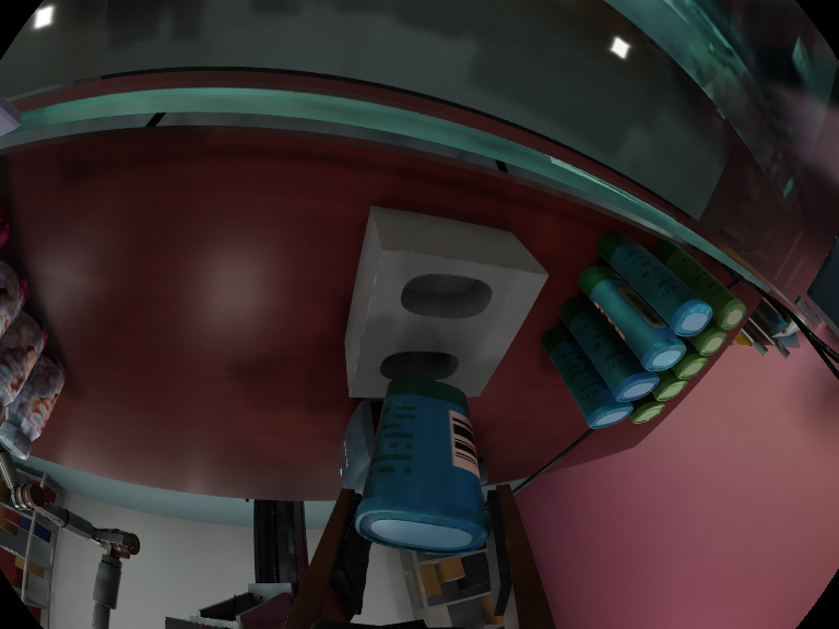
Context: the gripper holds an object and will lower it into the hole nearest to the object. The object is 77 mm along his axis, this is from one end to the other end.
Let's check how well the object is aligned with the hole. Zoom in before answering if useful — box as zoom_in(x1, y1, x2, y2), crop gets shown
zoom_in(340, 320, 600, 580)
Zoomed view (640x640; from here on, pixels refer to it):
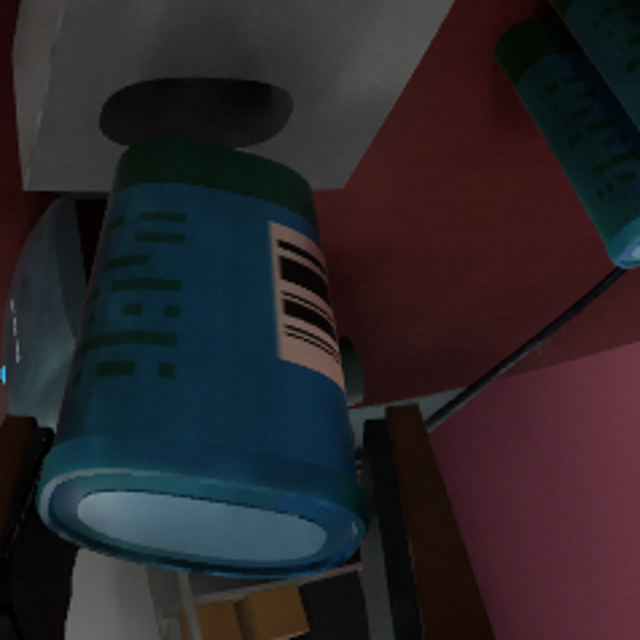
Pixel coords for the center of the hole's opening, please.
[199, 116]
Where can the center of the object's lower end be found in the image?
[213, 193]
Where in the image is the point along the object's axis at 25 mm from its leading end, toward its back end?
[211, 273]
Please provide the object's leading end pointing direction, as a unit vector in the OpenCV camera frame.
[0.03, -0.31, 0.95]
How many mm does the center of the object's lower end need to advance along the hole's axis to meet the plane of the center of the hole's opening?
14.9 mm
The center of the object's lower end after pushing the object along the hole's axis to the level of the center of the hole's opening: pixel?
[197, 135]
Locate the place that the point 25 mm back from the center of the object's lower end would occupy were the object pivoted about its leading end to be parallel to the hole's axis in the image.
[245, 305]
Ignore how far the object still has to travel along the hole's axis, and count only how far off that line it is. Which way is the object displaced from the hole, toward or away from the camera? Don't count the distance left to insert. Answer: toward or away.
away
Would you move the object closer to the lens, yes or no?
Yes
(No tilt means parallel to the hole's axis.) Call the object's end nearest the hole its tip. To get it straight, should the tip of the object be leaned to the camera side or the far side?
Lean it 25° to the camera side.
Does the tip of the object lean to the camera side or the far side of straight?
It leans to the far side, by 25°.
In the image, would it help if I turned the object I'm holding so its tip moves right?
No
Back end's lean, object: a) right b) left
b
